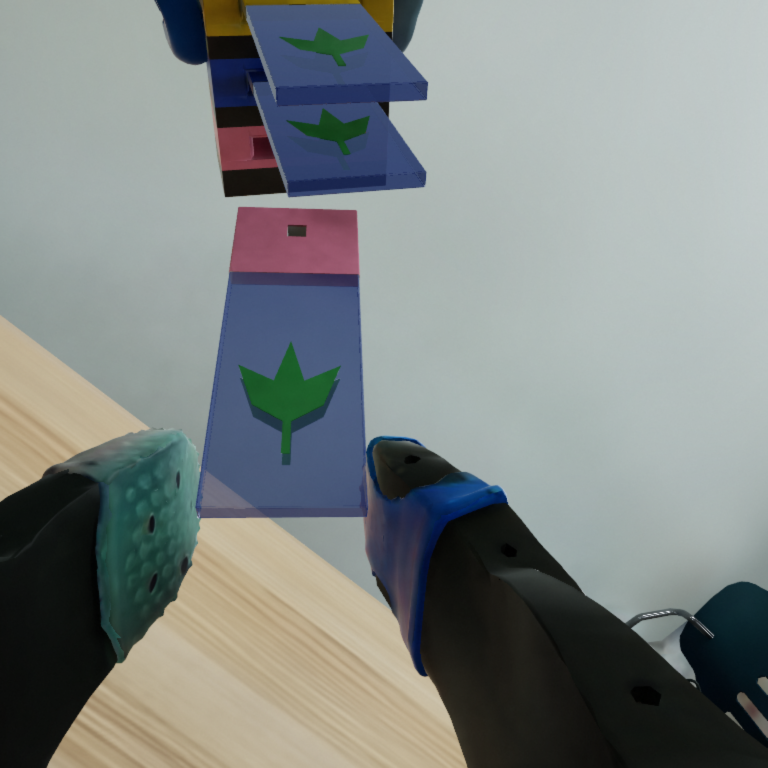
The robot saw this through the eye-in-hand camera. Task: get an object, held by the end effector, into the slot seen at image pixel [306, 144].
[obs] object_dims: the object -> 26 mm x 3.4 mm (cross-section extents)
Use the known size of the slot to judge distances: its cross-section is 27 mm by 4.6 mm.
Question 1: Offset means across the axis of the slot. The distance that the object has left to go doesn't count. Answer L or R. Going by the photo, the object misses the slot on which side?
L

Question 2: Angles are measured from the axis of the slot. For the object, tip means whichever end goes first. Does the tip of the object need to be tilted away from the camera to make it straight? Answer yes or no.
yes

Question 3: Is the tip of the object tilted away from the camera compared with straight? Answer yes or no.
no

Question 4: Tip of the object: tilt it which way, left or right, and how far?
12° to the left
